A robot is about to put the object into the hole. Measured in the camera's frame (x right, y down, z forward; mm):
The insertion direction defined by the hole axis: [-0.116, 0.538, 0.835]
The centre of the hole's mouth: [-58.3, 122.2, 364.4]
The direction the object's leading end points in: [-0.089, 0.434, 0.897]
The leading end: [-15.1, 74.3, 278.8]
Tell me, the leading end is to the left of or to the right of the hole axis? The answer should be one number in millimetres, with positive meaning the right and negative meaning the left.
31.5
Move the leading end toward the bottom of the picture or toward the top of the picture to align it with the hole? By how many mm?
6.2 mm up
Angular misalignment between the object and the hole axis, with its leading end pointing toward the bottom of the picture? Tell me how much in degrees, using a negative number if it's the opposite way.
-7.0
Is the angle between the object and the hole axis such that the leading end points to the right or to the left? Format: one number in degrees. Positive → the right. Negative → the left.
1.5
